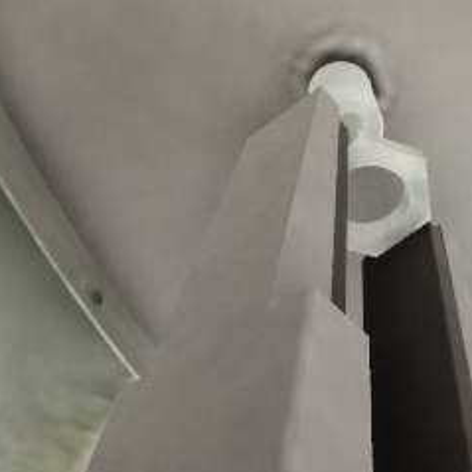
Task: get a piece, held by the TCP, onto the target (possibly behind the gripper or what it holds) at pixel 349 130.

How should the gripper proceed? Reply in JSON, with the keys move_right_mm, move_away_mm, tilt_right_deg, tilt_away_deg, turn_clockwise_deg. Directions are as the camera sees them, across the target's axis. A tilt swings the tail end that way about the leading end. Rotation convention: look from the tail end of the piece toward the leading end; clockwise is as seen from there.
{"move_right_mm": -0.4, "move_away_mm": -5.5, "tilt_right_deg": 0, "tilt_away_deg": 0, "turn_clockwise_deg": 0}
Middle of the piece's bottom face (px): (365, 189)
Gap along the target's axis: 9.4 mm
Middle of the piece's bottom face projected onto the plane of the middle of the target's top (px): (358, 160)
